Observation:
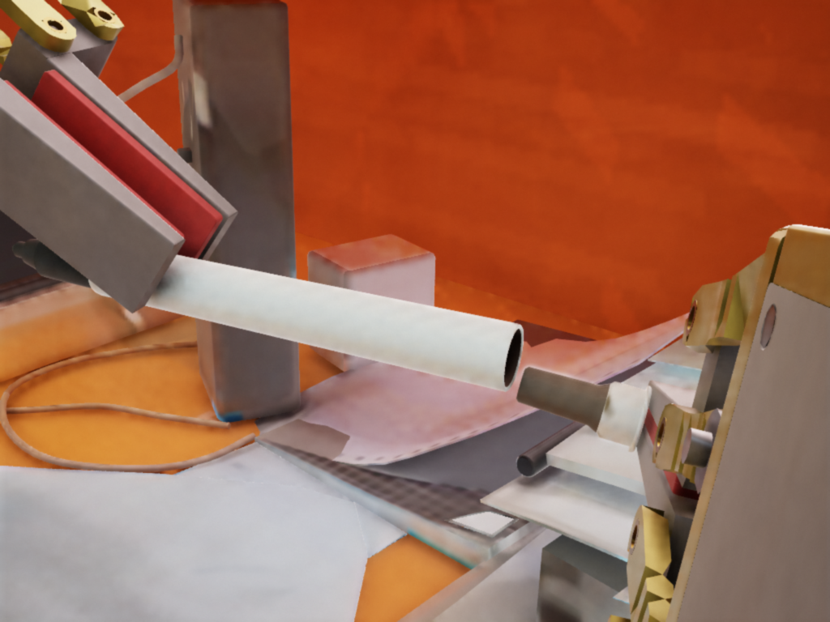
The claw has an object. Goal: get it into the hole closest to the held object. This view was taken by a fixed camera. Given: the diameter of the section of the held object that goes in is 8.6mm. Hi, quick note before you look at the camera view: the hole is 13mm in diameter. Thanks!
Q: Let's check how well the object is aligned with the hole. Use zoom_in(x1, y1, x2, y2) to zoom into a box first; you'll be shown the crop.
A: zoom_in(460, 260, 640, 440)
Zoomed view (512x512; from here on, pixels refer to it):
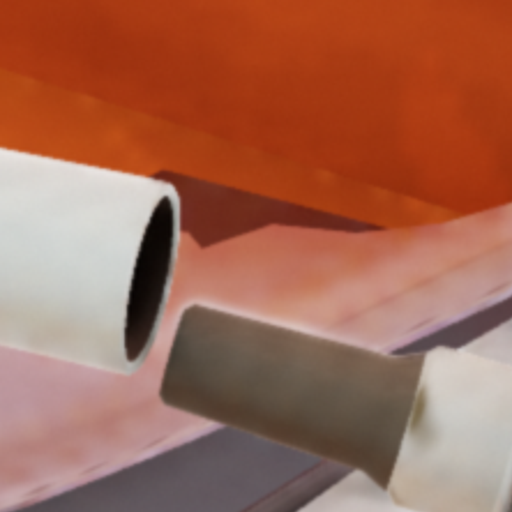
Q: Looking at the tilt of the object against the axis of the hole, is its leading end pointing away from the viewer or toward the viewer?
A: Toward
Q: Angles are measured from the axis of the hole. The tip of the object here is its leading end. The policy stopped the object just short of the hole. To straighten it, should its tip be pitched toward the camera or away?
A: Its tip should be pitched away from the camera.
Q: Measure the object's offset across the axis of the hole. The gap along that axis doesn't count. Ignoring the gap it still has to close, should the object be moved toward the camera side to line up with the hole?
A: Yes
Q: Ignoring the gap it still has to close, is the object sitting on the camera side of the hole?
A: No
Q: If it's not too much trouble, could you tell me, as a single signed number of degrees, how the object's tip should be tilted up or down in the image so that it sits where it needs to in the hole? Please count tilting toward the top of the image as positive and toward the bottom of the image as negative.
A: -4°
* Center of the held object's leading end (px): (172, 352)
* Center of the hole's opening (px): (150, 279)
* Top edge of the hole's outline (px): (168, 195)
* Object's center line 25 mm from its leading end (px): (486, 445)
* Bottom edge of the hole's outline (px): (132, 363)
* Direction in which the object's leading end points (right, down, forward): [-0.95, -0.28, 0.17]
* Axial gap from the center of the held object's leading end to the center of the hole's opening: 1.3 mm
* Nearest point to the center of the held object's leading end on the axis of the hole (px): (167, 283)
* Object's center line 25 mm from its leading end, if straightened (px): (490, 422)
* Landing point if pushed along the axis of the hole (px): (155, 348)
